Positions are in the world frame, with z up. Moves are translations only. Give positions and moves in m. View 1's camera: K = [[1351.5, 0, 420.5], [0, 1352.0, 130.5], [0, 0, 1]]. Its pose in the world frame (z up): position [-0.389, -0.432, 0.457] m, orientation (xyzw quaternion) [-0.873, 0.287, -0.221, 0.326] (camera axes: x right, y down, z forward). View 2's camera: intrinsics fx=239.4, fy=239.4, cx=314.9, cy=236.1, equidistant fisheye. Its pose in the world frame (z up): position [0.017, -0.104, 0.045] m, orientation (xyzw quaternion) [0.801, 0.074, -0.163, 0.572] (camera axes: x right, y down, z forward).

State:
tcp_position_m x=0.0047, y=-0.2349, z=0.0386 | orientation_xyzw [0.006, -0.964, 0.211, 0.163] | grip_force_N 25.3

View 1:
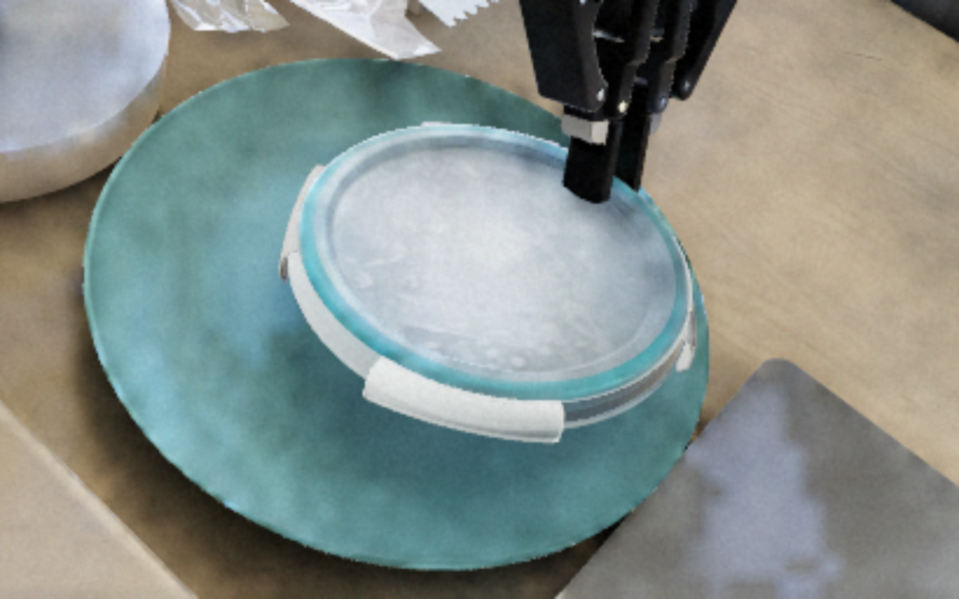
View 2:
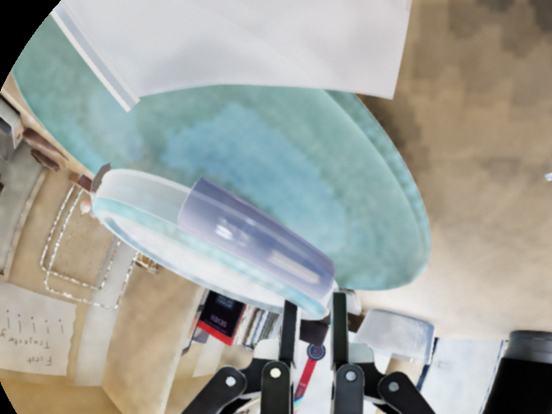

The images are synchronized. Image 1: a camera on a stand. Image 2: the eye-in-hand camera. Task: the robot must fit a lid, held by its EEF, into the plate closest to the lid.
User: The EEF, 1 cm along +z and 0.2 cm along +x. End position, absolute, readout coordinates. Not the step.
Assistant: x=0.0067, y=-0.2349, z=0.0486
